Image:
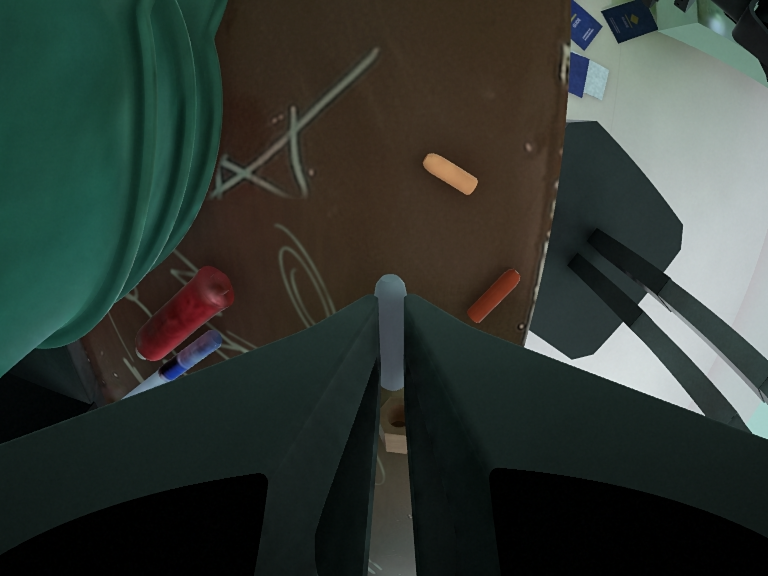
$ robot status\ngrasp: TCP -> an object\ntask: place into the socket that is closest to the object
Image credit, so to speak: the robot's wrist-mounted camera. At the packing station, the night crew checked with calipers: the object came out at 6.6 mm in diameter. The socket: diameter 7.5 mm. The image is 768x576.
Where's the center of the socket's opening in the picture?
(399, 415)
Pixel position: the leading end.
(393, 382)
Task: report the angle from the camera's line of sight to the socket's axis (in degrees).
19°
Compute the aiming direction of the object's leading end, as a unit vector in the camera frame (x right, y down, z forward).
[0.04, 0.88, 0.47]
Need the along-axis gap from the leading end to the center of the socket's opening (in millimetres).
26.1 mm
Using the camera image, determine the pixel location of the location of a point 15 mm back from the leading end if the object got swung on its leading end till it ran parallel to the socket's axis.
(392, 353)
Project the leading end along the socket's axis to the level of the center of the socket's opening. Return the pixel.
(393, 416)
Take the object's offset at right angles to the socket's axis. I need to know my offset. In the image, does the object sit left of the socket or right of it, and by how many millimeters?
Left of it, 1.6 mm
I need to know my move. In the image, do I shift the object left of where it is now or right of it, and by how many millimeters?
Right of it, 1.6 mm
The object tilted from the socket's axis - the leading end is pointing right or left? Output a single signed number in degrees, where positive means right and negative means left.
1
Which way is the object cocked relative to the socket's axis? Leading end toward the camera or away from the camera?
toward
